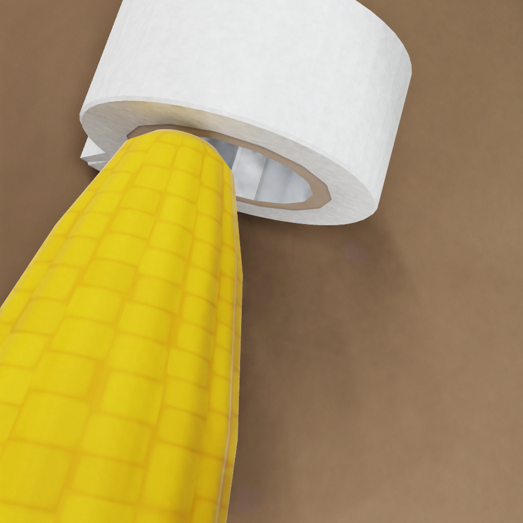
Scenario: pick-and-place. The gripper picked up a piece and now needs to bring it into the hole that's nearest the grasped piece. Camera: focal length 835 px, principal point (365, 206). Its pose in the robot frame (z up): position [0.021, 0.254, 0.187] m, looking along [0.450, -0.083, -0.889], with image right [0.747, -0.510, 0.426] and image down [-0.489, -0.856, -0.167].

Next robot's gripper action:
Tilt the piece's tail end 7 deg away from the viewer, pivoting on its leading end. Move the piece 9.0 mm to the right and 15.5 mm away from the viewer. Then slide it straight in.
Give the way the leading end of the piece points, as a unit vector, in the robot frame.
[0.76, 0.64, -0.12]
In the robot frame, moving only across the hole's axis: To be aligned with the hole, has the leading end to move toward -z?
Yes
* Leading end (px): (184, 144)
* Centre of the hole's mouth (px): (230, 171)
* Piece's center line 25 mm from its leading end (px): (141, 282)
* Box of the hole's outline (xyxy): [147, 134, 311, 203]
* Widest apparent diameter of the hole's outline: 171 px
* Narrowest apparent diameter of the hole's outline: 49 px
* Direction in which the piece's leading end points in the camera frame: [0.19, -0.90, 0.39]
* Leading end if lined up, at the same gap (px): (226, 183)
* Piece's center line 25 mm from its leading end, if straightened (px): (137, 285)
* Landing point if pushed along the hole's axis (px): (189, 130)
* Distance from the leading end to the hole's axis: 17.9 mm
